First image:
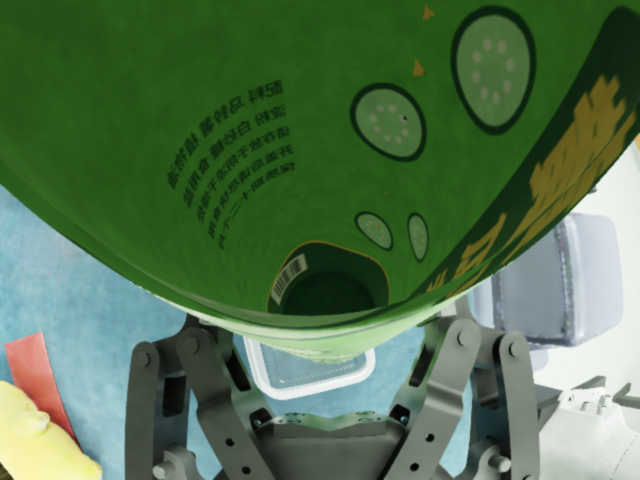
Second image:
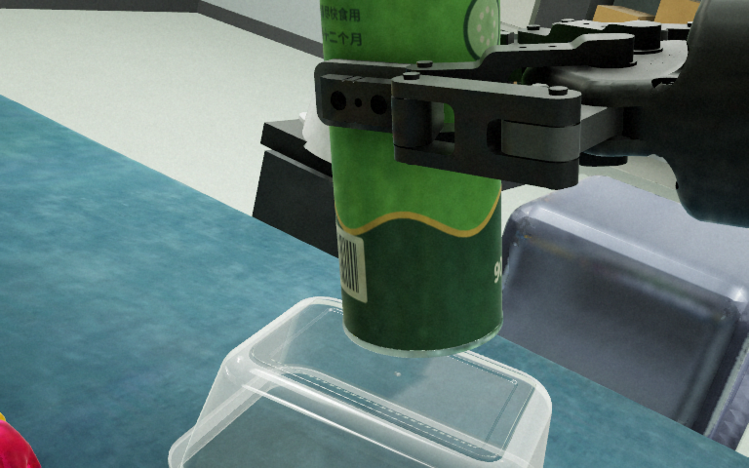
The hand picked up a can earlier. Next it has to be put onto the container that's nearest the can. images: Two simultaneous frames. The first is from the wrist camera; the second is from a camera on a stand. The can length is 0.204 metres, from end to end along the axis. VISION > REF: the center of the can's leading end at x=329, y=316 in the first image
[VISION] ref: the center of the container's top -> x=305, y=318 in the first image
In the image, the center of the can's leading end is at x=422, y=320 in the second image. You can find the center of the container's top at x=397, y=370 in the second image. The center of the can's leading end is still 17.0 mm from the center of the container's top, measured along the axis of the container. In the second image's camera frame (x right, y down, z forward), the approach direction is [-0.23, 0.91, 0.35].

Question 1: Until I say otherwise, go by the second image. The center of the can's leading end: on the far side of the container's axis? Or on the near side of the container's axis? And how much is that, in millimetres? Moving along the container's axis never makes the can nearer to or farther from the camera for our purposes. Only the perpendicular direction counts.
15.1 mm to the far side

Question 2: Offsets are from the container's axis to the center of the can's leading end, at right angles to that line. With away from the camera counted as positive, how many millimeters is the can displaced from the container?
15.1 mm

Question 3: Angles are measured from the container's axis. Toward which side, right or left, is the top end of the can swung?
left
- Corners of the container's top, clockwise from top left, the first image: x=235, y=256, x=342, y=234, x=375, y=374, x=268, y=400
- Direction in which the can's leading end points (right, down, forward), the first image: [0.05, 0.44, 0.90]
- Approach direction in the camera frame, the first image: [-0.11, 0.20, 0.97]
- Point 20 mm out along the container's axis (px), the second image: x=409, y=326
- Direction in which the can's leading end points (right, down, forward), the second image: [0.06, 0.94, 0.35]
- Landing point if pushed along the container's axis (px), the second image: x=412, y=356
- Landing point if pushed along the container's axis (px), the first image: x=326, y=315

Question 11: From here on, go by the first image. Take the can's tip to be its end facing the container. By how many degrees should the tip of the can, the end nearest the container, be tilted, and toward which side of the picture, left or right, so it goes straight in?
8° to the left

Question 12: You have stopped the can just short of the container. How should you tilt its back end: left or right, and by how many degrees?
Right, 8°
